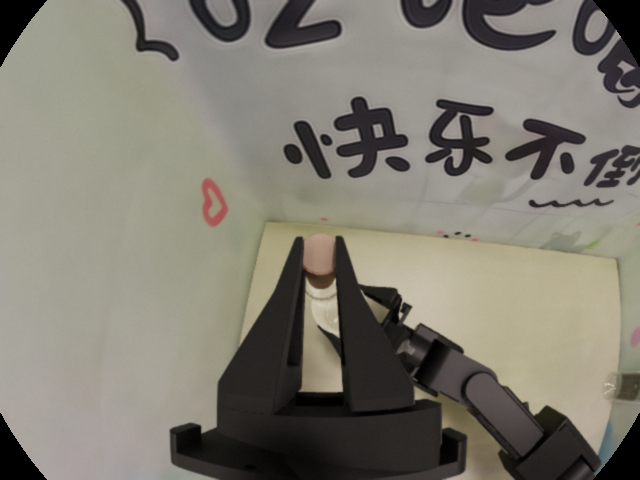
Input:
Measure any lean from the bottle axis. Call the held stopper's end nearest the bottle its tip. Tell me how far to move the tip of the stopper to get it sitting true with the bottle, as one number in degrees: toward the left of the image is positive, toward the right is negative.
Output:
-8°

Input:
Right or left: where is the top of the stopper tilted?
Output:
right

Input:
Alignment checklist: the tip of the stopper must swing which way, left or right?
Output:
right

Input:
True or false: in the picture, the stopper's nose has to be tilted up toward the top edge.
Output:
True

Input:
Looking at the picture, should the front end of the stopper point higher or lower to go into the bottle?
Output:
higher
